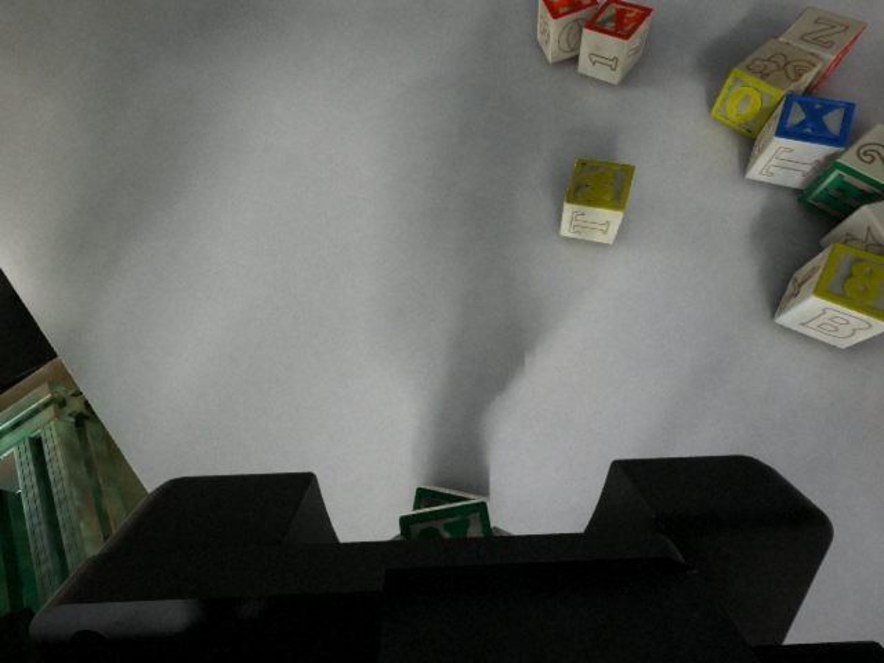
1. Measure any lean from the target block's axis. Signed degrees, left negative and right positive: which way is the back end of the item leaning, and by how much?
+11°
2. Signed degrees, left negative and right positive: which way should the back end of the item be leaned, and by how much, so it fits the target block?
-11°
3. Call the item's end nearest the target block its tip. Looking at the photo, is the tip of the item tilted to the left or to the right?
To the left.
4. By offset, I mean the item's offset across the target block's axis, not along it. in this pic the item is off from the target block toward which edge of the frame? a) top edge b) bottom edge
b
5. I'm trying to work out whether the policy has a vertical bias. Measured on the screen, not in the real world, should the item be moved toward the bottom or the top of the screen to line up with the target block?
Top
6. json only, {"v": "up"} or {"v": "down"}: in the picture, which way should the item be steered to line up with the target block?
{"v": "up"}
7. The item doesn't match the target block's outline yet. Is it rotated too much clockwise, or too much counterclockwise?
It's rotated too much counterclockwise.
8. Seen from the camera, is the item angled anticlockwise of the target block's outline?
Yes
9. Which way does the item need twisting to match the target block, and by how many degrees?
Clockwise, 20°
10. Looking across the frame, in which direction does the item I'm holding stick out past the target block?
To the right.
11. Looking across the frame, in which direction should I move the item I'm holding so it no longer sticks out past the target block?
To the left.
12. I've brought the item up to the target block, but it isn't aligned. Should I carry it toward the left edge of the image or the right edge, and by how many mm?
The left edge, 3 mm
